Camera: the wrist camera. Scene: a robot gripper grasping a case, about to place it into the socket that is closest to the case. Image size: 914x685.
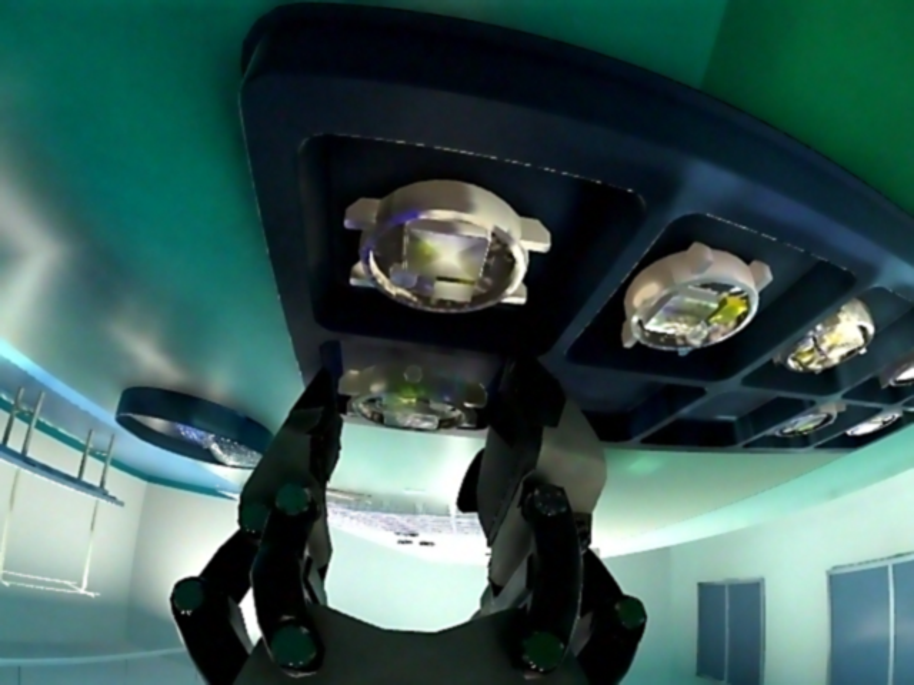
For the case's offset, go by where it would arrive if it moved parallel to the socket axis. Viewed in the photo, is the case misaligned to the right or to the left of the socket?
Left
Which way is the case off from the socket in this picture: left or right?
left
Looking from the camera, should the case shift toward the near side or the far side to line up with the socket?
Far side
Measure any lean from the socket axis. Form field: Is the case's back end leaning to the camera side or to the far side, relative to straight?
The back end leans 2° to the far side.
